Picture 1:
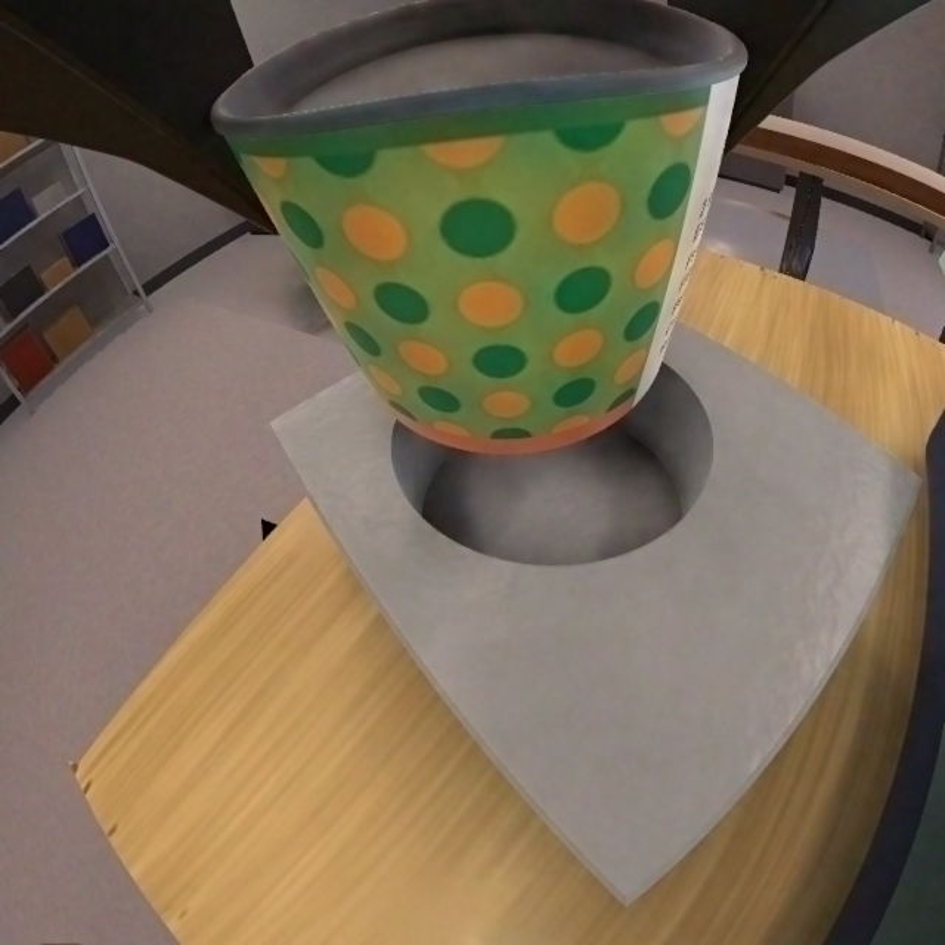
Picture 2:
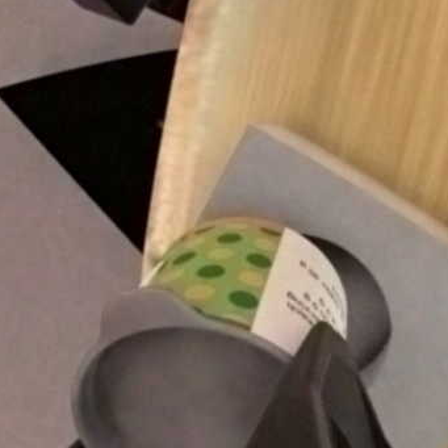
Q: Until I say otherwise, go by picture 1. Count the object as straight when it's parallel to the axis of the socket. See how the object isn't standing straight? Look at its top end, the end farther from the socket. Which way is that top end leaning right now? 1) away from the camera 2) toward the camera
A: 2

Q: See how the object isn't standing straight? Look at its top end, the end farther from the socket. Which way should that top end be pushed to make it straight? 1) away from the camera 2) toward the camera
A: 1

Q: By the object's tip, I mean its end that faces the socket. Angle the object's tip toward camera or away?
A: toward

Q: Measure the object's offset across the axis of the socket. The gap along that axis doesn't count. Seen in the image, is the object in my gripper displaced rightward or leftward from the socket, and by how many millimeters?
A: Leftward, 6.9 mm

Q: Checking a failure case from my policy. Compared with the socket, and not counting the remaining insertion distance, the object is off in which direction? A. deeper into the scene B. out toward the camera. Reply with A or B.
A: A

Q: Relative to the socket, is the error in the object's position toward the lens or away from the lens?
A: Away from the lens

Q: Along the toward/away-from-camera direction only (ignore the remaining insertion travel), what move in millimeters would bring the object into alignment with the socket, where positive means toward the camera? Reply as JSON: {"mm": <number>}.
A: {"mm": 13.8}
